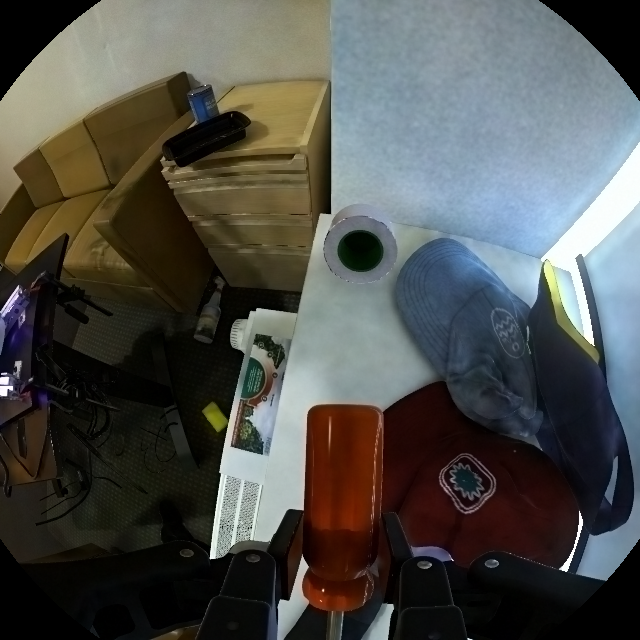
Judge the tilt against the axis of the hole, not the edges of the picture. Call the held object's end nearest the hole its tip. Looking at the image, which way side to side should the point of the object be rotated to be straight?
Right

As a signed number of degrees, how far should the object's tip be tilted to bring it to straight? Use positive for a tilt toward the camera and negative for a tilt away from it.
-31°

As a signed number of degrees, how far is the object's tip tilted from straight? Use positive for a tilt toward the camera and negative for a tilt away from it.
+31°

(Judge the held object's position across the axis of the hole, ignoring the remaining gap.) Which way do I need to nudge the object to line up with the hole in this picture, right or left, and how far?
Right, 2.0 mm

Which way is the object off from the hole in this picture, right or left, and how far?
Left, 2.0 mm

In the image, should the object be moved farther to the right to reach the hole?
Yes
